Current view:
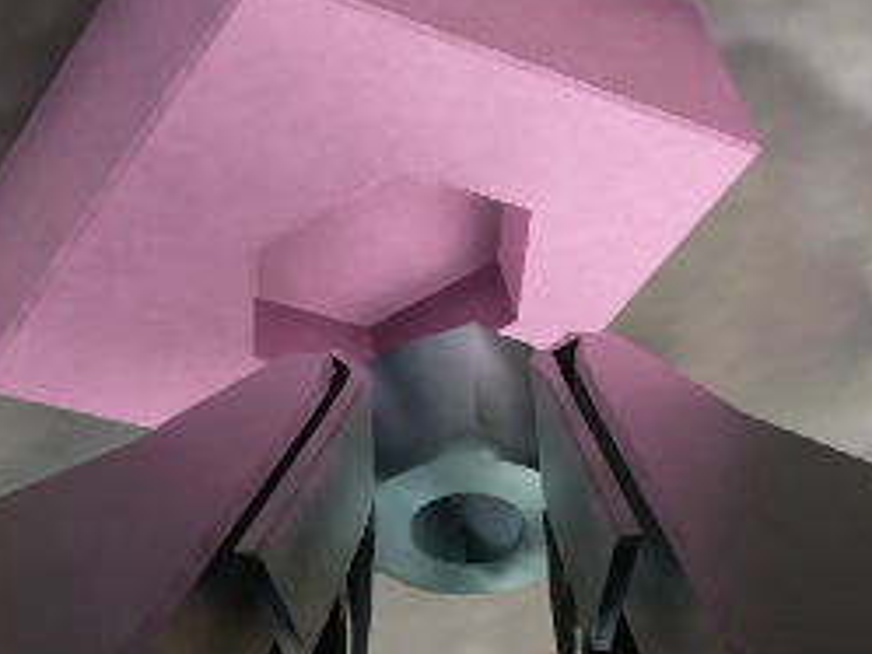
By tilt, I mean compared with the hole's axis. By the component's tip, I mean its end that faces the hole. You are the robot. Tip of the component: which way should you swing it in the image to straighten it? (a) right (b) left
b
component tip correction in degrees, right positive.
-11
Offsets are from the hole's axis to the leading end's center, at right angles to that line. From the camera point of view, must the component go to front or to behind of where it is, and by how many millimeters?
To front, 0.8 mm
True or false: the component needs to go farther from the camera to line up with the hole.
False
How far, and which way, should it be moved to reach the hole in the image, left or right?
2.8 mm left
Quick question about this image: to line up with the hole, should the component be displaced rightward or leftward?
It should be displaced leftward.
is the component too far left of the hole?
no
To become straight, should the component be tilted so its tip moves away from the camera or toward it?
It should be tilted so its tip moves toward the camera.
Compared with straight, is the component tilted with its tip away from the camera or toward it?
It's tilted with its tip away from the camera.
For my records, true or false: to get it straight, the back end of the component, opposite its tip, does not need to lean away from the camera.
False
